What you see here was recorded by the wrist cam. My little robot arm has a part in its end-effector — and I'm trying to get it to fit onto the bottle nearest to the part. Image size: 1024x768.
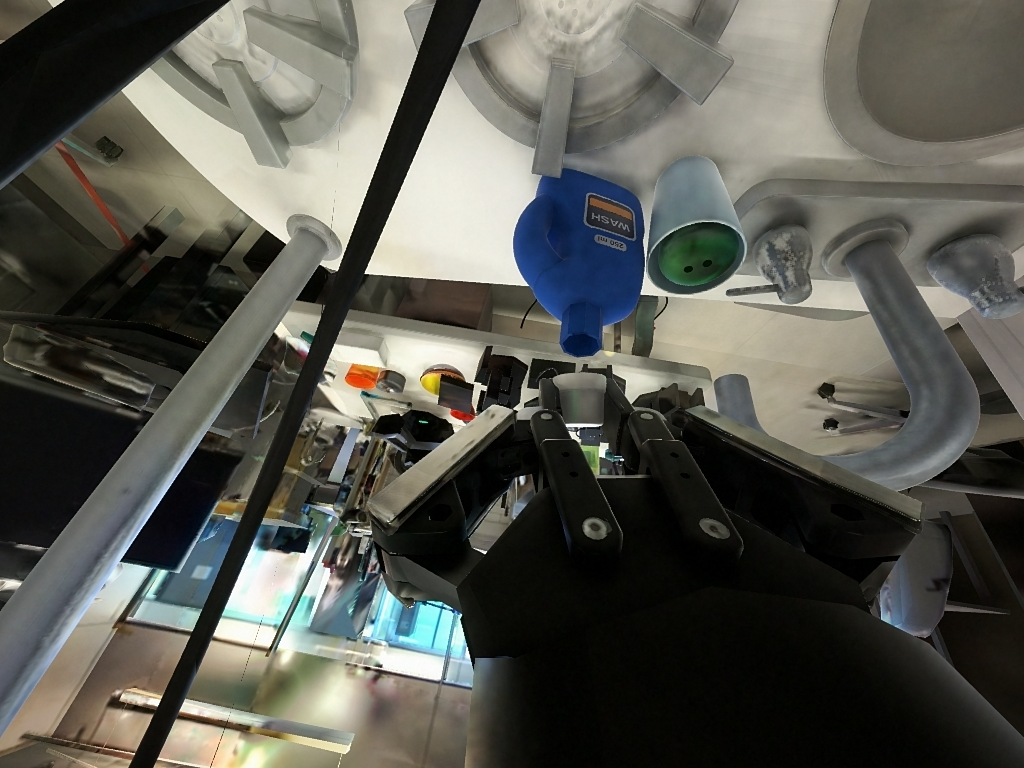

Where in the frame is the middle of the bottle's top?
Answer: (580, 345)

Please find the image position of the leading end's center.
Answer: (578, 378)

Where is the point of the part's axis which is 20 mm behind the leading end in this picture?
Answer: (579, 419)

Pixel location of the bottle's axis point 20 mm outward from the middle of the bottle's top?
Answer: (578, 380)

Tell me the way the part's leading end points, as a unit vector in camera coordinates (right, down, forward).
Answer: [0.02, -0.98, 0.19]

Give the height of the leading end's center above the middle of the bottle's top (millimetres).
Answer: 12.1 mm

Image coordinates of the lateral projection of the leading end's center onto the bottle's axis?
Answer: (579, 366)

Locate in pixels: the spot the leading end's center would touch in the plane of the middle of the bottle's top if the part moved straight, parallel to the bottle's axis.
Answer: (580, 357)

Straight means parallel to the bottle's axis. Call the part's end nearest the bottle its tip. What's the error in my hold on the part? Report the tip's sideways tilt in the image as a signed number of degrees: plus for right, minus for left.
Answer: -5°

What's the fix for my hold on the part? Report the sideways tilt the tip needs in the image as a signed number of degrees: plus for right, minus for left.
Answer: 5°

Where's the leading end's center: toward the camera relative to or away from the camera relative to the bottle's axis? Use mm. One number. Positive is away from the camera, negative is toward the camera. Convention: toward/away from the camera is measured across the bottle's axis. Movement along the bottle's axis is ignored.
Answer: 10.2

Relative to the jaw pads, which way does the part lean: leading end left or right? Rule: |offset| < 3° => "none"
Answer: none

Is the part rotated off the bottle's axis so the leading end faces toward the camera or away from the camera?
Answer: toward
